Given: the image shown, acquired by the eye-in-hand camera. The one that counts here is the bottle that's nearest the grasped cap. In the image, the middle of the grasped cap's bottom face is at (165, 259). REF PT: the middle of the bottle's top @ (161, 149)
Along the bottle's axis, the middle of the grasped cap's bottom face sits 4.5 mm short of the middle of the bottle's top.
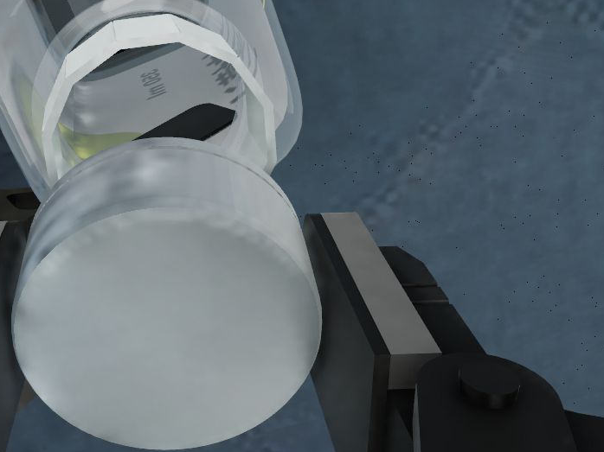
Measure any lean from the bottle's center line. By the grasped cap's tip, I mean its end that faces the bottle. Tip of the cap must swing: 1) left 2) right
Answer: 1

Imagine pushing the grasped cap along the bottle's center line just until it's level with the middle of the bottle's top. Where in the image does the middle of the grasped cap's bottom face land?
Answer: (162, 246)

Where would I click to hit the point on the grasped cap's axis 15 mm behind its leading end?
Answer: (166, 325)

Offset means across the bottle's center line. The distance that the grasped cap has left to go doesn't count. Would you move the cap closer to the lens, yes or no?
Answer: Yes

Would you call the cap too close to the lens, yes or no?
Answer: No

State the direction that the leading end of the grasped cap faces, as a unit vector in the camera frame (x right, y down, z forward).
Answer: [-0.01, -0.43, 0.90]

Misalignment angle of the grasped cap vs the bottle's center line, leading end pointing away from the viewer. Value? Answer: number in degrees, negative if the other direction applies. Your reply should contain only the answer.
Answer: -5

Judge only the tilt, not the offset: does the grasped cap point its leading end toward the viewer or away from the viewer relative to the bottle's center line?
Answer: Toward
